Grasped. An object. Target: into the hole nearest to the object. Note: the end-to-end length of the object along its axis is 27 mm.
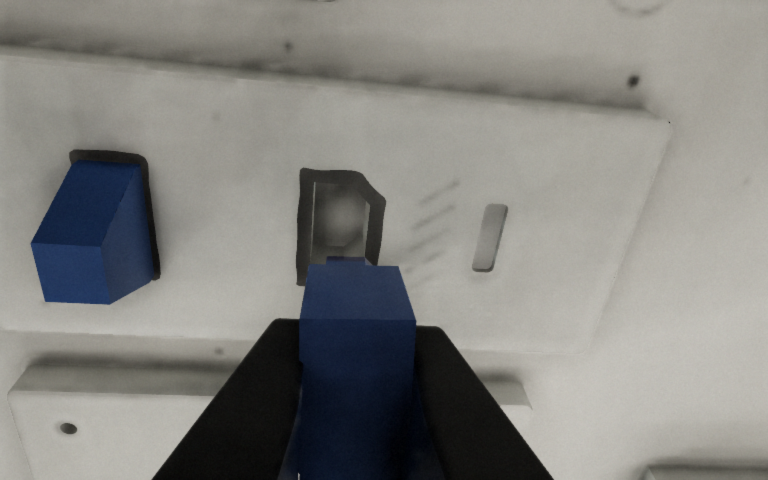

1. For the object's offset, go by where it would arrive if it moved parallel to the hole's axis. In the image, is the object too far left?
No

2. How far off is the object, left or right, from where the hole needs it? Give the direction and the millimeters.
1.8 mm right

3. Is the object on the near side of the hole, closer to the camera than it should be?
No

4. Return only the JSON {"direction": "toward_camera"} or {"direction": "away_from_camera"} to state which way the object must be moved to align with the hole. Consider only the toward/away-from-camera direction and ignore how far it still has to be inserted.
{"direction": "toward_camera"}

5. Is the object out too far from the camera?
Yes

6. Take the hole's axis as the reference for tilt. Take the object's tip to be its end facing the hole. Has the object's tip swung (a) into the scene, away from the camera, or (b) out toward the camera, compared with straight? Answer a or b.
a
